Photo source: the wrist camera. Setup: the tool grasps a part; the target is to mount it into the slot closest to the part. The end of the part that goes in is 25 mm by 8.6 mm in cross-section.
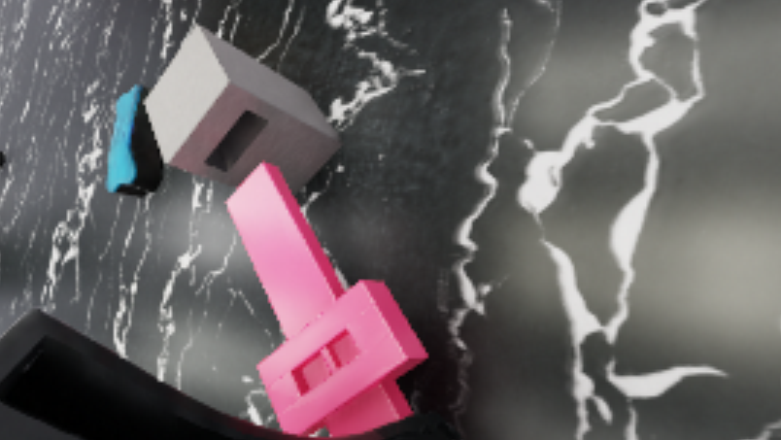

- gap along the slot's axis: 15 mm
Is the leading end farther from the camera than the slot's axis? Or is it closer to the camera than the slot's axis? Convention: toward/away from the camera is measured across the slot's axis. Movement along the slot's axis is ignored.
farther
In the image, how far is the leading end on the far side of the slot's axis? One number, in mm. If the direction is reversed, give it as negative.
9
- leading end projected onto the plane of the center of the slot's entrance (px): (238, 159)
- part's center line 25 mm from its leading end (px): (274, 232)
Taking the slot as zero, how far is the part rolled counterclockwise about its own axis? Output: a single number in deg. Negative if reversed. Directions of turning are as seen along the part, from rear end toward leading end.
0.8
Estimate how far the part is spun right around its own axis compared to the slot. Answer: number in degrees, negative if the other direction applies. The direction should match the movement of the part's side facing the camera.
-0.8
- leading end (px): (250, 184)
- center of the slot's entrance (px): (236, 142)
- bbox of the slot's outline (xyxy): [202, 109, 270, 172]
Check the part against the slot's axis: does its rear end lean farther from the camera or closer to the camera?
farther
